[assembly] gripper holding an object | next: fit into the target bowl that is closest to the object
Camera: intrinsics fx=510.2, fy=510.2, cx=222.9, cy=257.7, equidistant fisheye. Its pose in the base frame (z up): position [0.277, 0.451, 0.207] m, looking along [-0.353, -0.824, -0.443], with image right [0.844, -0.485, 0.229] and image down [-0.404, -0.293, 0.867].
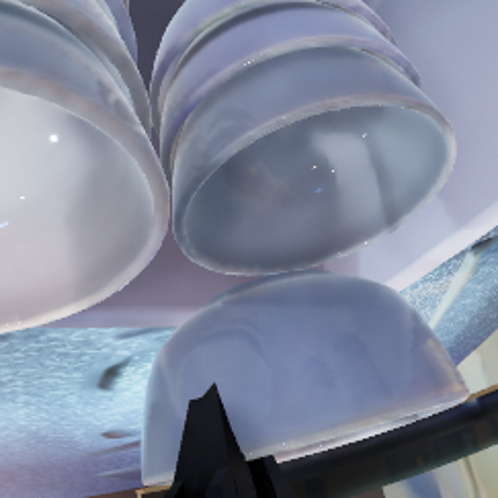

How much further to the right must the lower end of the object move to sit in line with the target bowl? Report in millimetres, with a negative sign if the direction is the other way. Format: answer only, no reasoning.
+30.4
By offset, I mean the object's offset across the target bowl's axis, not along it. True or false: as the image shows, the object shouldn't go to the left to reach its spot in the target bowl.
True
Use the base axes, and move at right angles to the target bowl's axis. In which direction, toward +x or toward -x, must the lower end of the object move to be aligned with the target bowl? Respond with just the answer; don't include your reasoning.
+x
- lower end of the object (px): [269, 303]
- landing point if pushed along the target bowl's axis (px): [250, 237]
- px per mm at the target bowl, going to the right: 2.6
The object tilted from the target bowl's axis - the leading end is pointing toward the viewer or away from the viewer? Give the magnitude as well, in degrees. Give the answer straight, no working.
1.2° toward
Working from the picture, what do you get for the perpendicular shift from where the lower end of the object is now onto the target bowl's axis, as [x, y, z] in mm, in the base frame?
[31.0, -1.8, 0.0]
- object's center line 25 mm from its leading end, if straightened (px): [288, 368]
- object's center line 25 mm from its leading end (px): [287, 368]
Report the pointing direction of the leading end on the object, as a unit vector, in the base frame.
[0.02, 0.02, -1.00]
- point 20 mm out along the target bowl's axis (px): [340, 250]
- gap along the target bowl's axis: 28.7 mm
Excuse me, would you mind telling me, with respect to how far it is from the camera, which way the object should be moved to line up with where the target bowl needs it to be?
Nearer the camera
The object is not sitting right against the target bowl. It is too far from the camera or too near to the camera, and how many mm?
Too far from the camera, by 5.9 mm.
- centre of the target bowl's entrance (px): [322, 204]
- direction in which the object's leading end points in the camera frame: [-0.22, -0.88, 0.42]
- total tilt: 1.5°
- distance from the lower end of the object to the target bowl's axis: 31.0 mm
